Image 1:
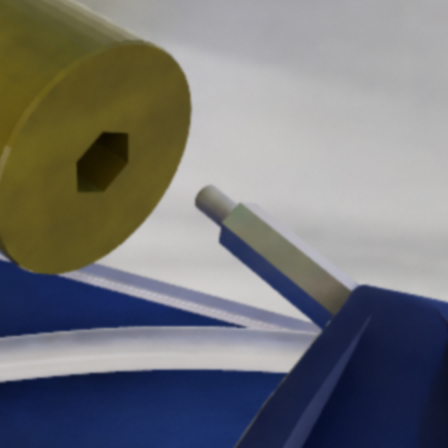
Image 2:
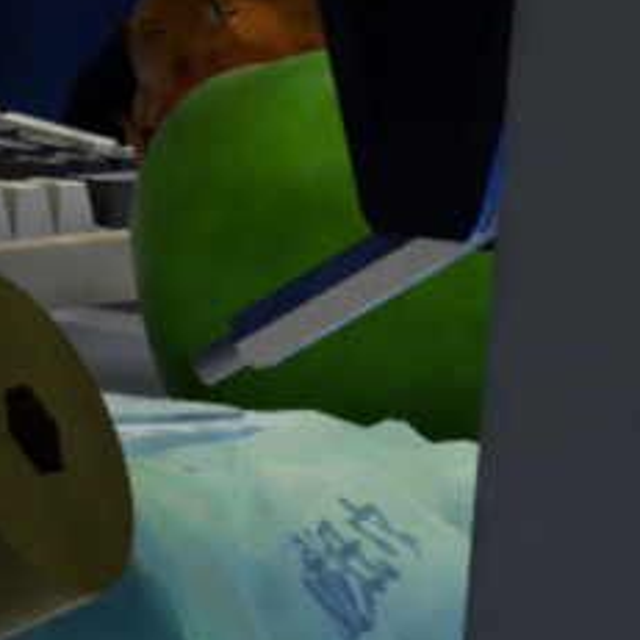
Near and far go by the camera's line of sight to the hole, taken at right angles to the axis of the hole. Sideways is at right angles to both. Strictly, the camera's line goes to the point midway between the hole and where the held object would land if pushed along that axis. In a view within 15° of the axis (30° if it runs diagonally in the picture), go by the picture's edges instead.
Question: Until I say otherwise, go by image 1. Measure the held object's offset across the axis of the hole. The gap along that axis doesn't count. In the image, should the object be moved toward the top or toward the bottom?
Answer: Bottom
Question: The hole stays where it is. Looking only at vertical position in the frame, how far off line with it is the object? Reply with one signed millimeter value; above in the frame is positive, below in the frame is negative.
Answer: +2.7 mm
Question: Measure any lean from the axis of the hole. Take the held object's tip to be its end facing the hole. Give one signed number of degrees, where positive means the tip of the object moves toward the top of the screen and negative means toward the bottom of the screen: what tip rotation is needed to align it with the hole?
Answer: -6
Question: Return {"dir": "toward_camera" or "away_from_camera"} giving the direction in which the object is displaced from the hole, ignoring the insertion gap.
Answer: {"dir": "toward_camera"}
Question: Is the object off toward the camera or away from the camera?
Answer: toward the camera
